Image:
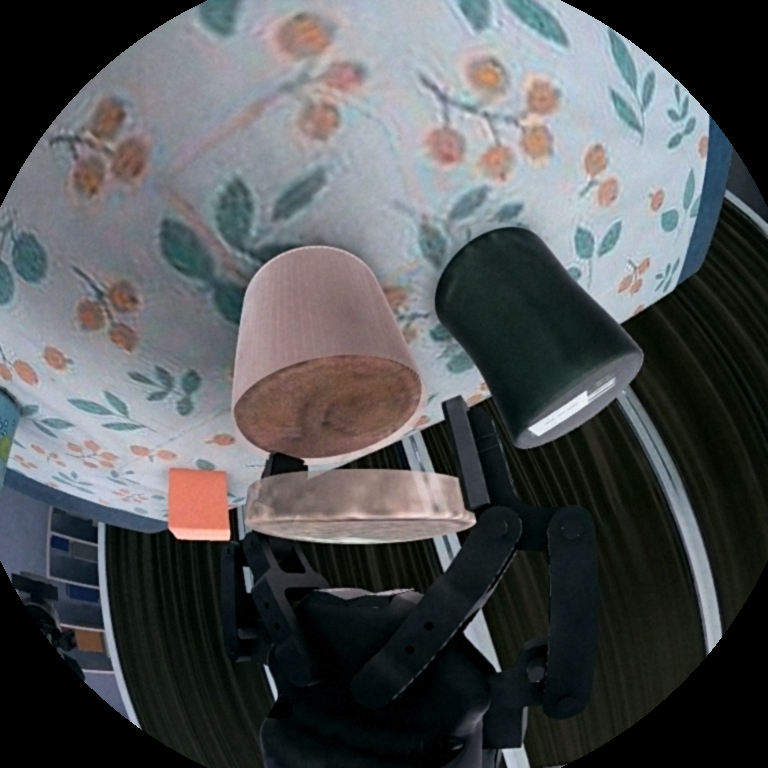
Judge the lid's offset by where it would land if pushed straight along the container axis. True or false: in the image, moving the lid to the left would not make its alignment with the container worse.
True
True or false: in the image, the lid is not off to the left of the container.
True
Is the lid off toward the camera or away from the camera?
away from the camera
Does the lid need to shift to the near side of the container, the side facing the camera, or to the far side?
near
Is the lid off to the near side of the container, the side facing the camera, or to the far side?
far
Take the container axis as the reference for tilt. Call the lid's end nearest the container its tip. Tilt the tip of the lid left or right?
Left
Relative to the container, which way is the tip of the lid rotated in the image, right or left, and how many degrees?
Right, 12 degrees
